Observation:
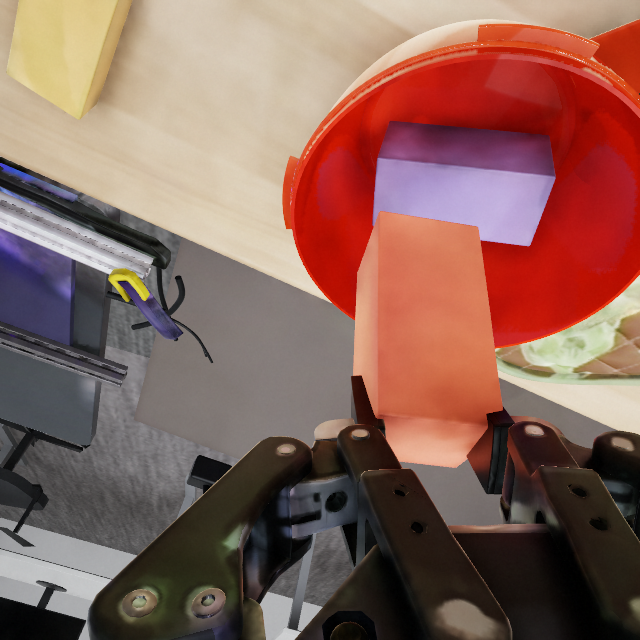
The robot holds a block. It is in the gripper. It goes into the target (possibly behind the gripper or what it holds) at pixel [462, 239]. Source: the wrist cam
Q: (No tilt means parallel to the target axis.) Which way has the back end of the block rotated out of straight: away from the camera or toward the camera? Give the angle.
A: Away from the camera, 8.5°
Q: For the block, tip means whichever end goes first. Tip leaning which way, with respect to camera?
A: Toward the camera.
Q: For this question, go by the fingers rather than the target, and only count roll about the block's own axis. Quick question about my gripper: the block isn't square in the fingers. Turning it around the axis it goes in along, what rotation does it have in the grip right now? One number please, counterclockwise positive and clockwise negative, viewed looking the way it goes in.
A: -8.8°
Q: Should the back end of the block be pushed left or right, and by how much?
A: Left, 5.8°
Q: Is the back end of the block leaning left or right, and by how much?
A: Right, 5.8°
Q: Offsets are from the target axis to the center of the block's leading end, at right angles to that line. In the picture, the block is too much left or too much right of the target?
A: Too much left
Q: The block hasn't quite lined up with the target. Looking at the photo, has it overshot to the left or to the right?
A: It has overshot to the left.
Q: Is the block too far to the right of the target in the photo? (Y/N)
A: N
